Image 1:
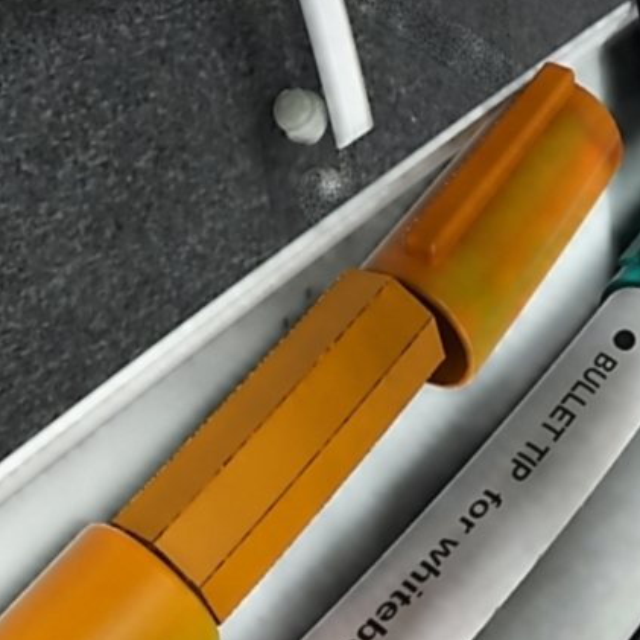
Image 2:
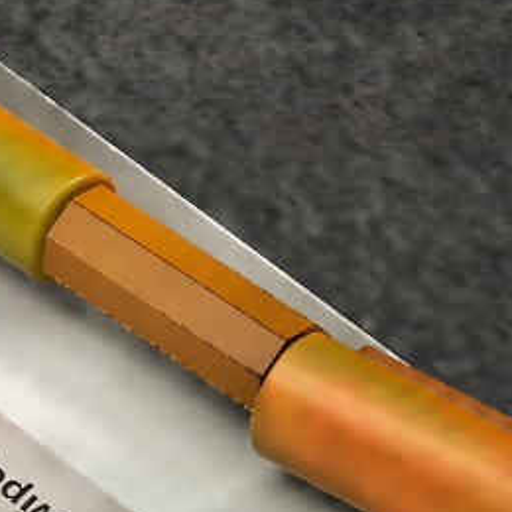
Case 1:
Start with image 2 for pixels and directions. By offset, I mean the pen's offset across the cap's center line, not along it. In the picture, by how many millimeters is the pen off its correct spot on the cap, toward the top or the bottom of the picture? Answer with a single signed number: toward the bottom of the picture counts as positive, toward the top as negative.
-2.2 mm
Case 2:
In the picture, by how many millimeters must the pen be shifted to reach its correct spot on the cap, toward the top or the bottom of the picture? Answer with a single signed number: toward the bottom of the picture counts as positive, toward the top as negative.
+2.2 mm
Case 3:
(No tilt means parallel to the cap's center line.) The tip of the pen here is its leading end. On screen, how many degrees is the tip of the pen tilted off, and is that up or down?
5°, down
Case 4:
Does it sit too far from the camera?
Yes.
